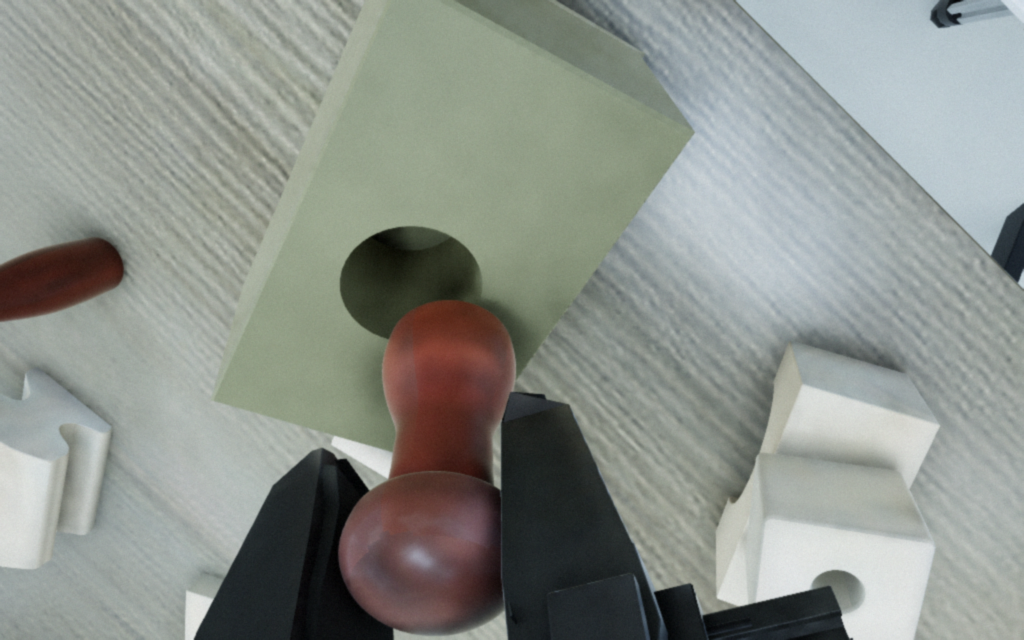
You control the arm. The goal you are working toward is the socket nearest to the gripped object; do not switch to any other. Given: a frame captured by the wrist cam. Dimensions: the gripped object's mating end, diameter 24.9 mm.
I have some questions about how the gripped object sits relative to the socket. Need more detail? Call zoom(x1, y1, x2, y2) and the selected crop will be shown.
zoom(130, 10, 760, 640)
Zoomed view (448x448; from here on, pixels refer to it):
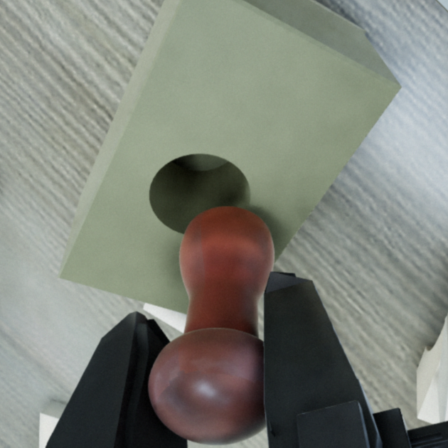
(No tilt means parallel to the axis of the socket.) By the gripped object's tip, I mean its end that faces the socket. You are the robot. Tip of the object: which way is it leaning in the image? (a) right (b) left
a
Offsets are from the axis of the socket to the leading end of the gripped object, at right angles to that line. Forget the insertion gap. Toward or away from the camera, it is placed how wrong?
Too far away from the camera
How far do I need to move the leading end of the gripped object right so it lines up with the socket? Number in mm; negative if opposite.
-6.8
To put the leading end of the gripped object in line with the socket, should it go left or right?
left
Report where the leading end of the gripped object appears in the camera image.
(228,239)
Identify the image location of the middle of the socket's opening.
(200,197)
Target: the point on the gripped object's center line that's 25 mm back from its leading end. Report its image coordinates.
(223,306)
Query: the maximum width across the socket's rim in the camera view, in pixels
101
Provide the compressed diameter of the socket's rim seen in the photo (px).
82
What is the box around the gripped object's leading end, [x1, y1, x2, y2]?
[184, 204, 272, 272]
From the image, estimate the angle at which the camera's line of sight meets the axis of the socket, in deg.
35.1
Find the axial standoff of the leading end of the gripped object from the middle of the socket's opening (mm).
2.3
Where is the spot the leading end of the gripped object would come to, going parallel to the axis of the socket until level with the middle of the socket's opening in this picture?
(227,234)
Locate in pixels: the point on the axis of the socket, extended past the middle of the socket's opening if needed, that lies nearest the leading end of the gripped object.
(200,202)
